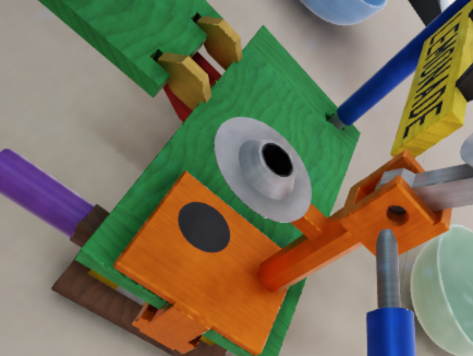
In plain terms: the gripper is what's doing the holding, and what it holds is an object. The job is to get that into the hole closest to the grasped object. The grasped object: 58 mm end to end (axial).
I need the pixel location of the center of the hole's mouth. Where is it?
(396, 215)
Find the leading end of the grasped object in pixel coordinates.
(386, 231)
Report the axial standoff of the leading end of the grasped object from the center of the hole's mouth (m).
0.016 m
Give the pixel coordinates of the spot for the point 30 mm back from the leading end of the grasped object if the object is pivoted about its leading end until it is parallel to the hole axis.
(362, 318)
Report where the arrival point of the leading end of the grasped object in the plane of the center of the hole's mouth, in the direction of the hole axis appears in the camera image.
(396, 193)
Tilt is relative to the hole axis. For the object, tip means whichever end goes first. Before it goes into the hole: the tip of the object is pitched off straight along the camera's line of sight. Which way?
Toward the lens
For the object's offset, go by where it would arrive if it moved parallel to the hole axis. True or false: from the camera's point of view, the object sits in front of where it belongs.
True
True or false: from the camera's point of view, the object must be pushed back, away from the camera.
True
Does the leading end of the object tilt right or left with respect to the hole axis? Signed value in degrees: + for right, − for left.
-15
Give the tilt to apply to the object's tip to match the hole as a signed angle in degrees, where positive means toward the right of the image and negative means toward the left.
+15°
